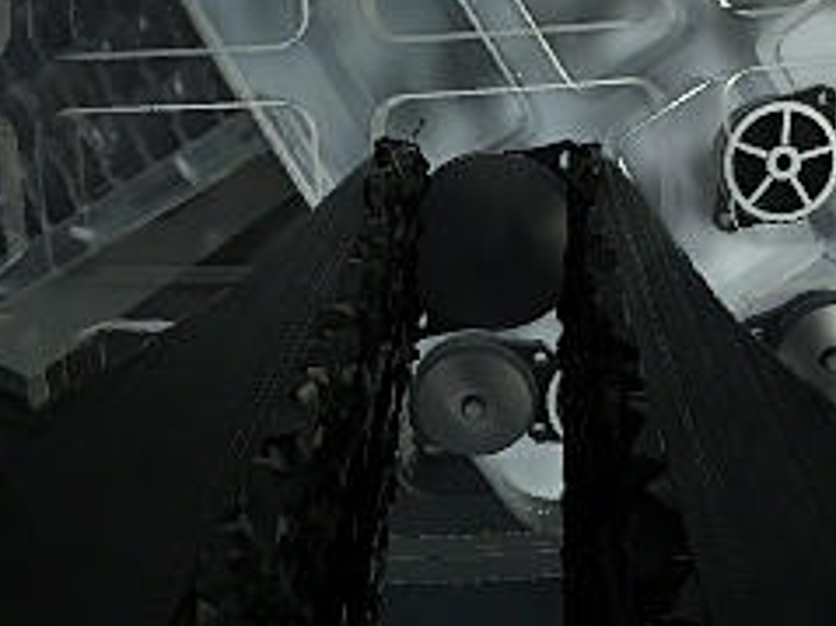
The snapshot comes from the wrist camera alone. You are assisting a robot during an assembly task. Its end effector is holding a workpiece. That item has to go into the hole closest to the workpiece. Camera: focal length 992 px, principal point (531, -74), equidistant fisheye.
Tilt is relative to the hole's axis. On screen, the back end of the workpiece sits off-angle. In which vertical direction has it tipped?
Up

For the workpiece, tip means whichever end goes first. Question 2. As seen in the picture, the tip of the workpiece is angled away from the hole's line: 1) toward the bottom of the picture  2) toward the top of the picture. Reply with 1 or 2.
1

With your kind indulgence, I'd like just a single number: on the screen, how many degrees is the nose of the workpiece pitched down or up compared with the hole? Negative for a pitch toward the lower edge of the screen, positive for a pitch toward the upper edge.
-8°

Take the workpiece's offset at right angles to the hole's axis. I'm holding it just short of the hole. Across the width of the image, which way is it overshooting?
To the left.

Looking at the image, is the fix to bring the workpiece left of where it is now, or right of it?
The fix is to bring it right.

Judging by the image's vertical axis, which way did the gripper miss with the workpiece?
Down
